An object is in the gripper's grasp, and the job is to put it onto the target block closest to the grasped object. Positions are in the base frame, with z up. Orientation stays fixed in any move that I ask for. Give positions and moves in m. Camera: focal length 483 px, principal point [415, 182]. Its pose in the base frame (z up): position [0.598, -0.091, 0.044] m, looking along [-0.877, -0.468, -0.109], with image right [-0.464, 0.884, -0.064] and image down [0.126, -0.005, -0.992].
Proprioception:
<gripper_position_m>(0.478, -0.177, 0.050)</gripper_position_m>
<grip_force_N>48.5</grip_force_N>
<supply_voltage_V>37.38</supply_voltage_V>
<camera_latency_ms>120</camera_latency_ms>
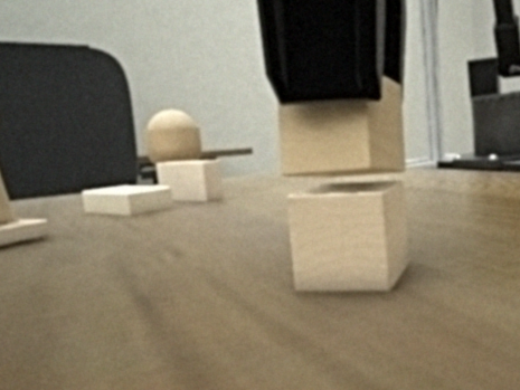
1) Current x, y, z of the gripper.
(0.478, -0.177, 0.050)
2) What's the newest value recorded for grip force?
48.5 N
